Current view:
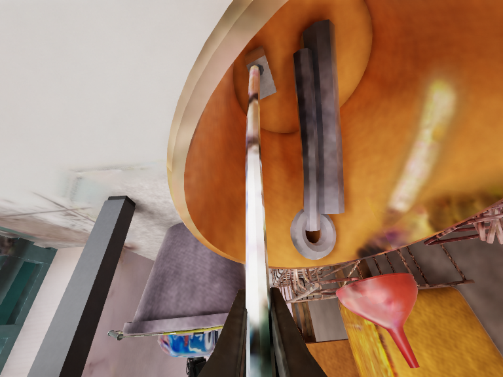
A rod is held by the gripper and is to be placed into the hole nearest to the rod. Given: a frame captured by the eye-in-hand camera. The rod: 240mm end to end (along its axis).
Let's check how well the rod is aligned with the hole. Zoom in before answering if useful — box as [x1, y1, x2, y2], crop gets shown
[210, 40, 310, 140]
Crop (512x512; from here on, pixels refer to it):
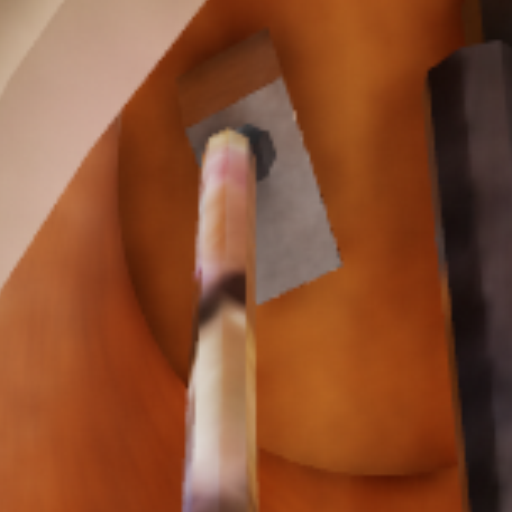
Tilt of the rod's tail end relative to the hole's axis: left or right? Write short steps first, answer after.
Leading end at (228, 158)
50 mm back along its center line: (232, 303)
If it were straight, that would be at (256, 292)
The difference has a component of 26.1 px left
At about 6.06 px/mm, that's 26.1 / 6.06 = 4.3 mm
Its tail end leans asin(4.3 / 50) = 5° that way, so its leading end points right
=> left
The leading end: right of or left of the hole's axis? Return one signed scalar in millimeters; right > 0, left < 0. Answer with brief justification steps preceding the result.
Leading end at (228, 158), hole at (247, 156)
Gap along the axis ≈ 1.3 mm
Pushed straight in, it lands at (227, 155)
Its miss has a component of 18.8 px left
Scale that way ≈ 5.14 px/mm
Offset = 18.8 / 5.14 = 3.7 mm
=> -3.7
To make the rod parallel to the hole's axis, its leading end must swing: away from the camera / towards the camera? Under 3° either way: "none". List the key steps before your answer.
Leading end at (228, 158)
50 mm back along its center line: (232, 303)
If it were straight, that would be at (256, 292)
The difference has a component of 4.4 px away from the camera
At about 5.77 px/mm, that's 4.4 / 5.77 = 0.8 mm
Its tail end leans asin(0.8 / 50) = 1° that way, so its leading end points towards the camera
=> none
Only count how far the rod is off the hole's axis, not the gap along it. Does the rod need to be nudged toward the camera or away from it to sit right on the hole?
Away from it
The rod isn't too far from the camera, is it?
No, it isn't.
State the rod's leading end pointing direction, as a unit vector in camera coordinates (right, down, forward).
[0.00, -0.85, 0.53]
